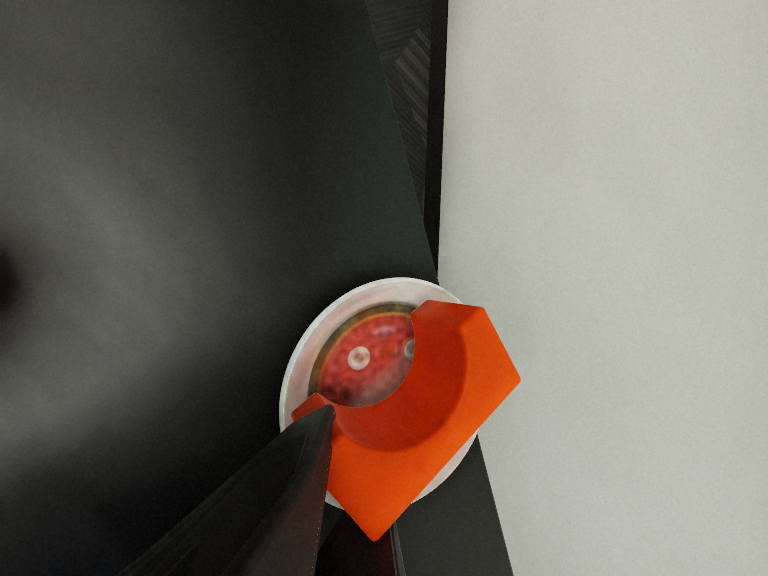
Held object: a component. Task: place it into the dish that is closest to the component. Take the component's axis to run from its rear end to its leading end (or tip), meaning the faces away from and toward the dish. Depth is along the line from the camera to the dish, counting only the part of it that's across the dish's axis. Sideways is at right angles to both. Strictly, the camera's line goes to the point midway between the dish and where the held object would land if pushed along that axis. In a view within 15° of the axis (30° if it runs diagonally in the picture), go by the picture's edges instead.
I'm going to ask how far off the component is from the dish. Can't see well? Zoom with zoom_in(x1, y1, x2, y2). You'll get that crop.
zoom_in(160, 106, 630, 576)
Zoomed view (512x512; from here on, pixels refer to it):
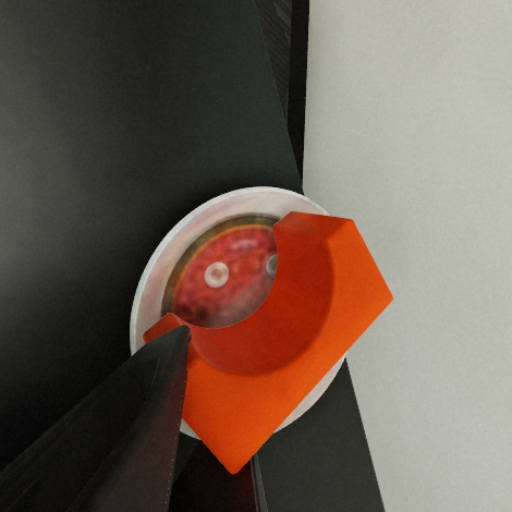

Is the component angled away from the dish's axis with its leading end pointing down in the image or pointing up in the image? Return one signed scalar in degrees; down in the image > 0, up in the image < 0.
-1

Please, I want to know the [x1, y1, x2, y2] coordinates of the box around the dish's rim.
[138, 194, 355, 437]

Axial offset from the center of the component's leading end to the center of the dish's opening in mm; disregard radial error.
3 mm

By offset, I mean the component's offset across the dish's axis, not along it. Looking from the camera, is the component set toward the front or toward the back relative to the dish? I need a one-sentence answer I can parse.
It is set toward the front.

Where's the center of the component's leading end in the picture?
[246, 300]

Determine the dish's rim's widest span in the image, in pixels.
254 px

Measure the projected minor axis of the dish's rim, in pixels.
206 px

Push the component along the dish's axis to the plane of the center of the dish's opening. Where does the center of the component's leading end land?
[242, 297]

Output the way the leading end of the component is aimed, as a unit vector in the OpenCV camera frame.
[-0.42, -0.04, 0.91]

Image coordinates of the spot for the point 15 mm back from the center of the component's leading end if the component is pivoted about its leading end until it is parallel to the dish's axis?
[269, 316]

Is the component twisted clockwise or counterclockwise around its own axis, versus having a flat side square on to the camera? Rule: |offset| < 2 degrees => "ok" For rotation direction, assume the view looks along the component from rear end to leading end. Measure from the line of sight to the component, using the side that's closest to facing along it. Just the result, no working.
clockwise

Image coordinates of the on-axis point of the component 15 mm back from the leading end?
[269, 317]

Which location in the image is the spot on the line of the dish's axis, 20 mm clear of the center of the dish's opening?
[297, 339]

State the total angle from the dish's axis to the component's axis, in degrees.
1 degree

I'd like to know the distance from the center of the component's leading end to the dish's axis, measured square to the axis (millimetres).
11 mm
